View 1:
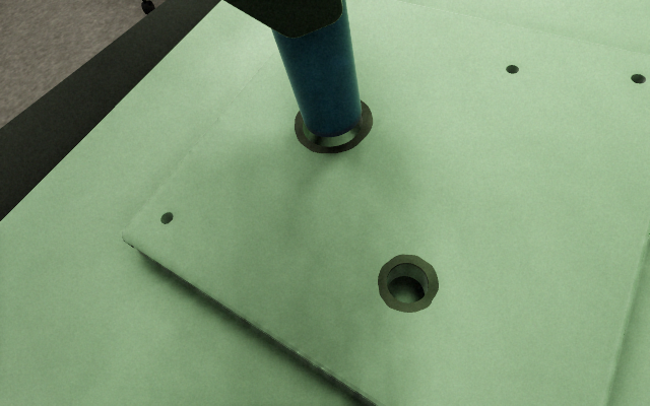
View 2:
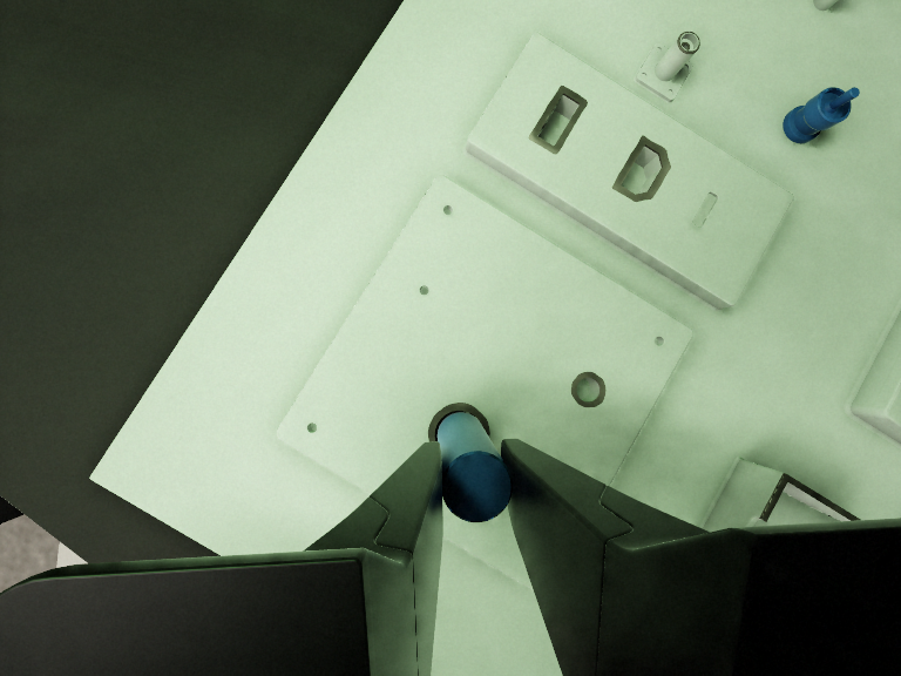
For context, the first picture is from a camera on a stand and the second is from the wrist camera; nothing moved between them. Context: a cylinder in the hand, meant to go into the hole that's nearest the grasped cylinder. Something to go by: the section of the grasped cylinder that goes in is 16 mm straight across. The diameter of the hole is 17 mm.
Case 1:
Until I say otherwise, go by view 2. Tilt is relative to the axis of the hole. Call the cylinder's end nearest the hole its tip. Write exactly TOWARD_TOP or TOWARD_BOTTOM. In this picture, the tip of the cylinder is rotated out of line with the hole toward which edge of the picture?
TOWARD_TOP

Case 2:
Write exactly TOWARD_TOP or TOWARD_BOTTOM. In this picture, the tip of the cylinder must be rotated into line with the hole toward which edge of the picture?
TOWARD_BOTTOM

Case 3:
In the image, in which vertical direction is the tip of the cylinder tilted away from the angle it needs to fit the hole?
Up
